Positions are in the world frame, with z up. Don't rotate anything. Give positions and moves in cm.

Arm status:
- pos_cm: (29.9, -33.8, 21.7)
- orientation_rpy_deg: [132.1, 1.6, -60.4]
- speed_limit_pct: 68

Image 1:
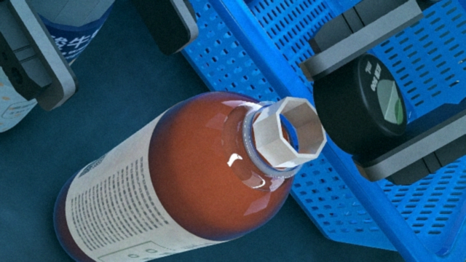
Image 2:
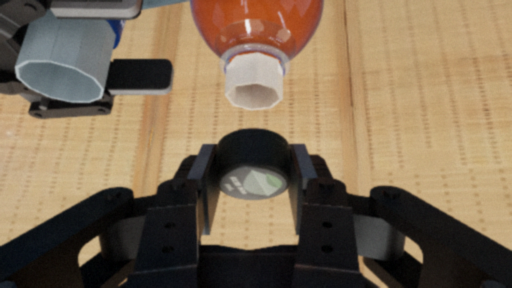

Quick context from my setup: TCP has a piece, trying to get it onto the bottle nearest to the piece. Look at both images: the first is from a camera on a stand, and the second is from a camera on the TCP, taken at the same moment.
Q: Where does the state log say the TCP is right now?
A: (29.9, -33.8, 21.7)

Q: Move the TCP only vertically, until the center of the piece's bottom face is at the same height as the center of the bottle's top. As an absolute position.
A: (29.9, -33.8, 19.4)
